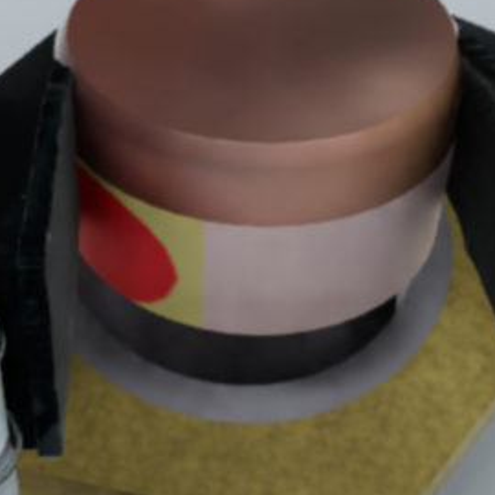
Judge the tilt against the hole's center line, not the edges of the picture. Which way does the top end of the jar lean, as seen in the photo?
Left
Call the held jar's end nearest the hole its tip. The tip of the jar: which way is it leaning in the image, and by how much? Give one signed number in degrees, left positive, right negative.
-3°
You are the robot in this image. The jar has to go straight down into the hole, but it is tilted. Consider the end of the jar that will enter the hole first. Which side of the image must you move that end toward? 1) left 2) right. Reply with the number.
1
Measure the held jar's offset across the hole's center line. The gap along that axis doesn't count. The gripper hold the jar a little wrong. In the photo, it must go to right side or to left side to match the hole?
Left side
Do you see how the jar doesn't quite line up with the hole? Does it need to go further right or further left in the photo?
It needs to go further left.
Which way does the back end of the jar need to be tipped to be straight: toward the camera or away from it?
The back end needs to be tipped toward the camera.
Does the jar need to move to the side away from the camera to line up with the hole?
Yes
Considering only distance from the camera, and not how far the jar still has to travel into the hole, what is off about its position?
It is too close to the camera
